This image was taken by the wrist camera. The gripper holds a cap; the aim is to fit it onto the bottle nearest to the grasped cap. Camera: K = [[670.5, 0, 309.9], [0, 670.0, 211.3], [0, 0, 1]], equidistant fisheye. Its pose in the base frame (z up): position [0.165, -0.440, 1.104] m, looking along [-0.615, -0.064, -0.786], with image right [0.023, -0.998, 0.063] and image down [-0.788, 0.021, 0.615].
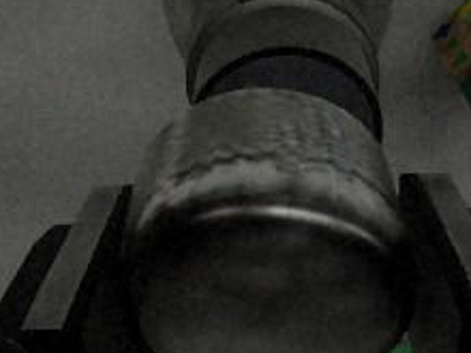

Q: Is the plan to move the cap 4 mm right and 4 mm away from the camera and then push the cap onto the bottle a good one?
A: No. That move goes the wrong way. Shift the cap 4 mm right and 4 mm toward the camera. Then slide it straight on.
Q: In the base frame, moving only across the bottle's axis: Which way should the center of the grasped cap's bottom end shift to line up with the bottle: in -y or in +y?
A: -y
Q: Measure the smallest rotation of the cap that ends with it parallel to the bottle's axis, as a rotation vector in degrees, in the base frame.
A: [0, 1, 0]
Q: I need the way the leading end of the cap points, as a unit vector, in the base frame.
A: [0.02, 0.00, -1.00]
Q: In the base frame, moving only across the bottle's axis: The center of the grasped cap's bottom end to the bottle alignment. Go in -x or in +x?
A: +x
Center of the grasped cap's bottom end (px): (264, 195)
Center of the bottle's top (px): (285, 136)
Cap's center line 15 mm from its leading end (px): (265, 263)
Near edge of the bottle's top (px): (283, 45)
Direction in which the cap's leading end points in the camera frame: [-0.07, -0.63, 0.77]
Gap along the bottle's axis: 11 mm
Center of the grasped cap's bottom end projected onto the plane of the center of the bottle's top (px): (263, 157)
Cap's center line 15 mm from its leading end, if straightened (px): (265, 261)
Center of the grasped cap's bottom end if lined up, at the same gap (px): (288, 174)
